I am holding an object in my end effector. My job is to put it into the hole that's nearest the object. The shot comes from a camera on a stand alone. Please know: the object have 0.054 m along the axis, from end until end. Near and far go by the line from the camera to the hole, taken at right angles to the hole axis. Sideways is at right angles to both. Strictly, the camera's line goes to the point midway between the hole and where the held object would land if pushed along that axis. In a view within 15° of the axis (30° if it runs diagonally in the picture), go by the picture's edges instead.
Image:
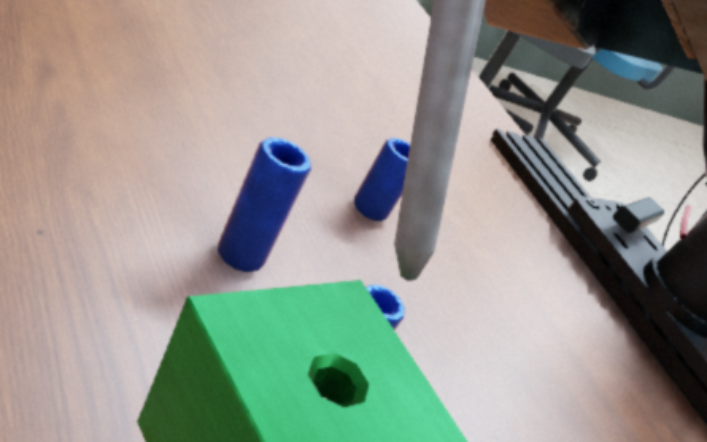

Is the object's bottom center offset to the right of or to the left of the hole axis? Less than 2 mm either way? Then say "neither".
neither
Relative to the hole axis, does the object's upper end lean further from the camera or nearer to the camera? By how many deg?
5° further
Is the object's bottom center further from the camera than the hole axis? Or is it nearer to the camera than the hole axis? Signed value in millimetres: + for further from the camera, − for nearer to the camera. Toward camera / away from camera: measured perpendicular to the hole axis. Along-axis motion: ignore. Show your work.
Bottom at (408, 278), hole at (339, 379)
Gap along the axis ≈ 19.5 mm
Pushed straight in, it lands at (332, 386)
Its miss has a component of 9.0 px nearer to the camera
Scale that way ≈ 5.64 px/mm
Offset = 9.0 / 5.64 = 1.6 mm
So: -1.6
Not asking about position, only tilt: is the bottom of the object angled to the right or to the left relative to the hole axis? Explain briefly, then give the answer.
Bottom at (408, 278)
20 mm back along its center line: (444, 78)
If it were straight, that would be at (520, 119)
The difference has a component of 86.9 px to the left
At about 11.49 px/mm, that's 86.9 / 11.49 = 7.6 mm
Its upper end leans asin(7.6 / 20) = 22° that way, so its bottom points to the right
So: Right
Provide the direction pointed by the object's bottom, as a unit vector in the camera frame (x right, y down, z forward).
[-0.15, 0.83, 0.54]
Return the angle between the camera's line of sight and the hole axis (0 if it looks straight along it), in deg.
46
